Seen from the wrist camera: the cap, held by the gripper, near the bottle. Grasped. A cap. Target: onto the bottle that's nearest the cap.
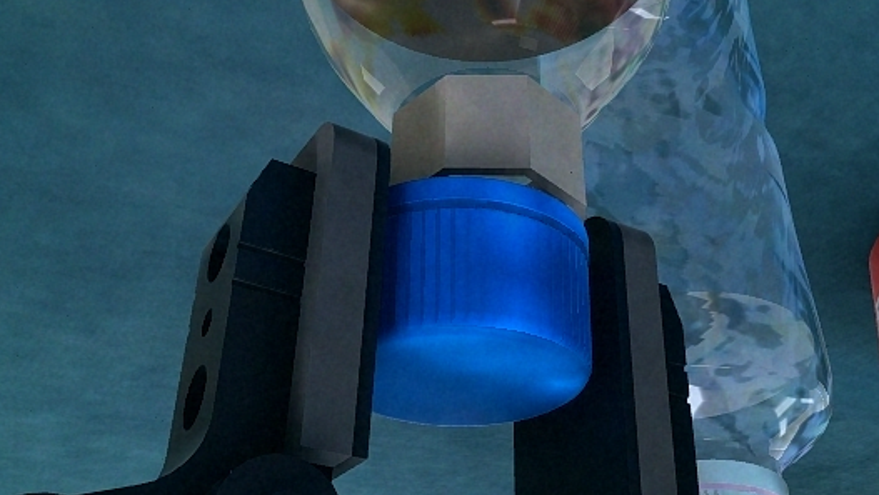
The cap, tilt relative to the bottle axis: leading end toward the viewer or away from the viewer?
toward

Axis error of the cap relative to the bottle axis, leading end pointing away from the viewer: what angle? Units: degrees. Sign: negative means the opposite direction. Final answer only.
-6
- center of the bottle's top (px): (485, 230)
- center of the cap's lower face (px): (459, 245)
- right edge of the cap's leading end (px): (587, 245)
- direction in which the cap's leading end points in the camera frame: [0.00, -0.87, 0.49]
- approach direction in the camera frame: [0.00, -0.82, 0.58]
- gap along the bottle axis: 0.0025 m
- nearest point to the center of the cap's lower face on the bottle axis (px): (485, 247)
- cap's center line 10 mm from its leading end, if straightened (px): (458, 316)
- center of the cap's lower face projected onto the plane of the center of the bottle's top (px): (460, 228)
